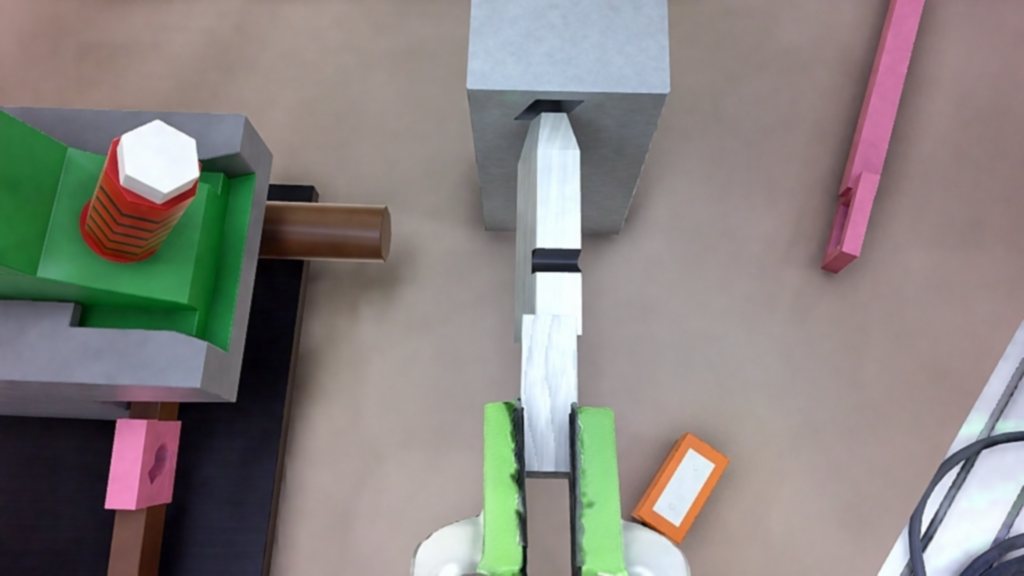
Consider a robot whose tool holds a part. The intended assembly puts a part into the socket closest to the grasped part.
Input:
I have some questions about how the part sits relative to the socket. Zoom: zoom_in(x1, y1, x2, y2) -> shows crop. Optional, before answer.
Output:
zoom_in(420, 0, 730, 310)
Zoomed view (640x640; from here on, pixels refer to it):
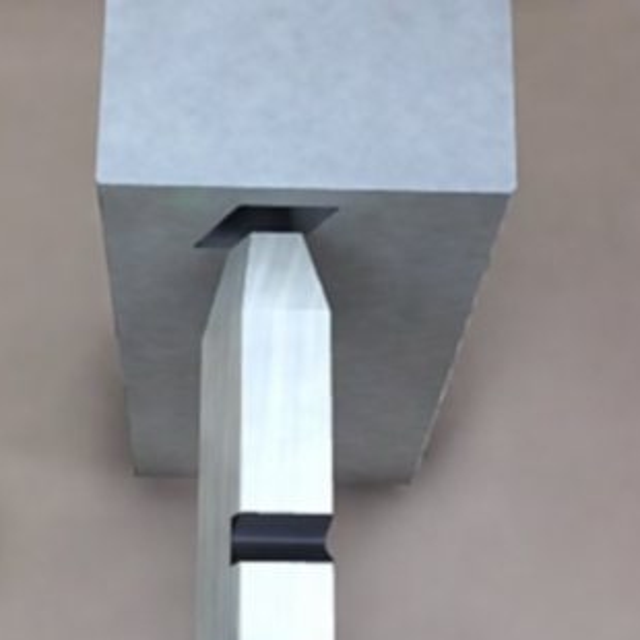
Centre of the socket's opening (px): x=264, y=227
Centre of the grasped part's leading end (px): x=265, y=241
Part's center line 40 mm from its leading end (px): x=264, y=542
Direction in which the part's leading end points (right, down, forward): [0.02, -0.94, 0.34]
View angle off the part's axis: 57°
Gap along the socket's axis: 1 mm
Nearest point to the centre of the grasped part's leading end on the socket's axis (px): x=264, y=234
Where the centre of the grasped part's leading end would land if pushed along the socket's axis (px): x=265, y=234
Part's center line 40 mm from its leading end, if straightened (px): x=258, y=548

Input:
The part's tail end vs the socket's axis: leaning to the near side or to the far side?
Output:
Near side

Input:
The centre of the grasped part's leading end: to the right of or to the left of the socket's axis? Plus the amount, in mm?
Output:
0 mm
